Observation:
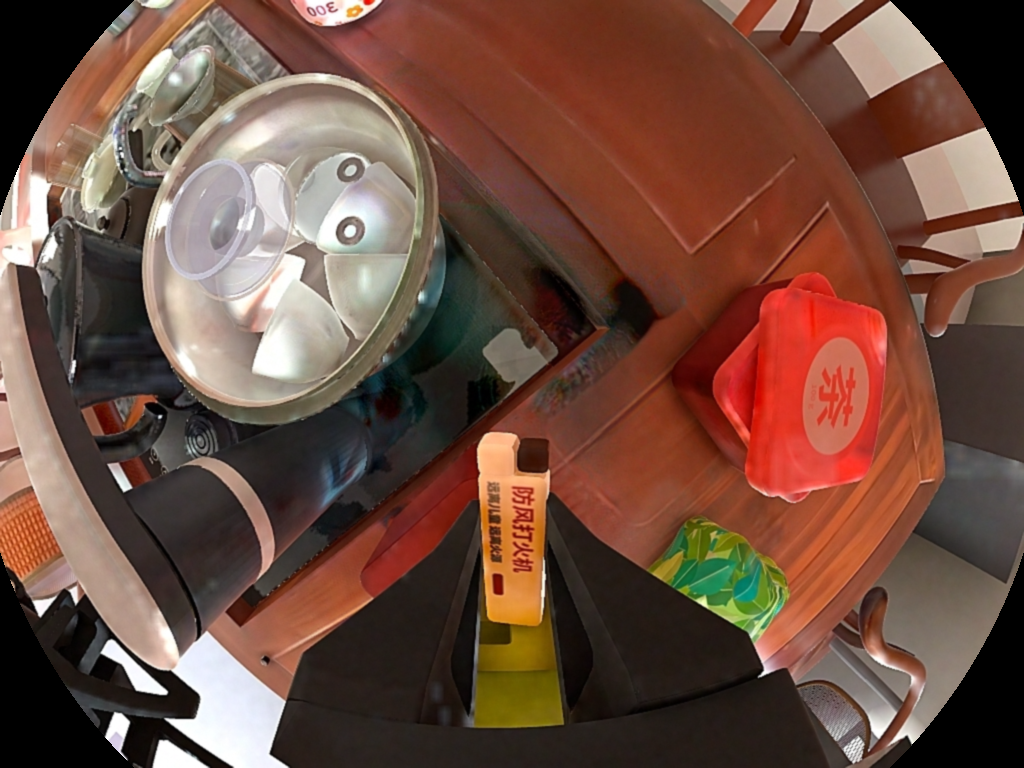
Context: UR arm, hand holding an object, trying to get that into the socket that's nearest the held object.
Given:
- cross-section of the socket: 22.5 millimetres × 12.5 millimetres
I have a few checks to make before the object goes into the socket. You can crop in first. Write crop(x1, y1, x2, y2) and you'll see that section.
crop(320, 390, 630, 700)
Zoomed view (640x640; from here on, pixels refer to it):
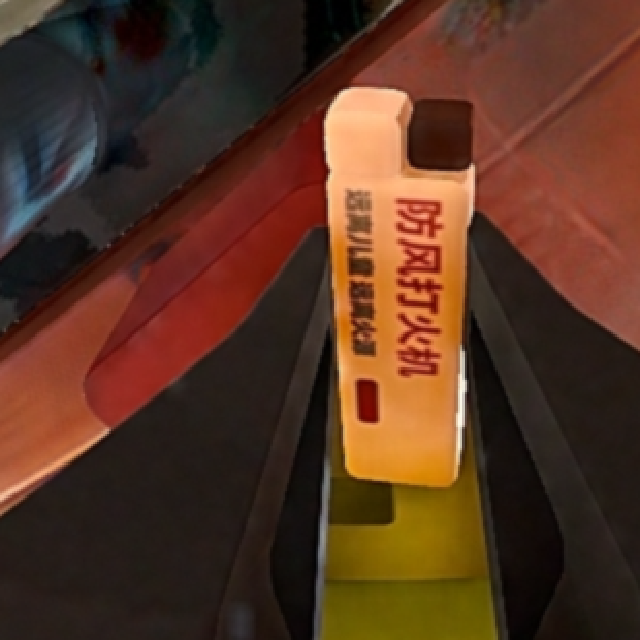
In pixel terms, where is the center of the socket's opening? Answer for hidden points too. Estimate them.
(330, 500)
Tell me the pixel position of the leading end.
(403, 467)
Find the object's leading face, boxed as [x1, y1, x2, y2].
[346, 442, 459, 491]
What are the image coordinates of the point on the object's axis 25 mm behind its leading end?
(403, 369)
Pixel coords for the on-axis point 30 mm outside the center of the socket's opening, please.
(320, 365)
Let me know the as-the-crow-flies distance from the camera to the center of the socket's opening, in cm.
14.1 cm
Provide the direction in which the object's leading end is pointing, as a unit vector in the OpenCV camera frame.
[0.01, 0.97, 0.24]
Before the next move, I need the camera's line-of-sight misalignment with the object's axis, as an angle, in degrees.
40 degrees
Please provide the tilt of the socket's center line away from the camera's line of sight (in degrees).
45 degrees
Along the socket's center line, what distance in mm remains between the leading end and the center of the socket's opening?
1 mm
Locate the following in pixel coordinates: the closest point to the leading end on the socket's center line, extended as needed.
(329, 496)
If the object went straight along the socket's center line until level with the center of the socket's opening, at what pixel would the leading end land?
(403, 471)
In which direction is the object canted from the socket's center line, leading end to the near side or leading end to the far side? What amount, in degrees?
Far side, 7 degrees
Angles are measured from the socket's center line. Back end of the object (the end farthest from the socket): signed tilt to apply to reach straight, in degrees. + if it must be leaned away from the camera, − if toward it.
7°
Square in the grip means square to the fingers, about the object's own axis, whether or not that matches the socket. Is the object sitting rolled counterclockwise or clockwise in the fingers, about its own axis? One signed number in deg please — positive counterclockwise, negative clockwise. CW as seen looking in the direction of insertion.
-11
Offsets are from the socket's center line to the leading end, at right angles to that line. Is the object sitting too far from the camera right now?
Yes
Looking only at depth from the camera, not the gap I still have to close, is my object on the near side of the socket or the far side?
It's on the far side.
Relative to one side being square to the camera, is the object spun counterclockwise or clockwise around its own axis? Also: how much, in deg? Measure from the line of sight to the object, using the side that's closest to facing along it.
Clockwise, 9 degrees
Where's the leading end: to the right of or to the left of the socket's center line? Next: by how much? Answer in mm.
Right, 13 mm
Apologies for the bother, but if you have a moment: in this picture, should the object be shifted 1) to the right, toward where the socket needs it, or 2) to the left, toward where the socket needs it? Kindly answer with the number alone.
2
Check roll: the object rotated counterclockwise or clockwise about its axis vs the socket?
Clockwise
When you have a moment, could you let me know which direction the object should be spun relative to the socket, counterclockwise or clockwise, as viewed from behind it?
Counterclockwise
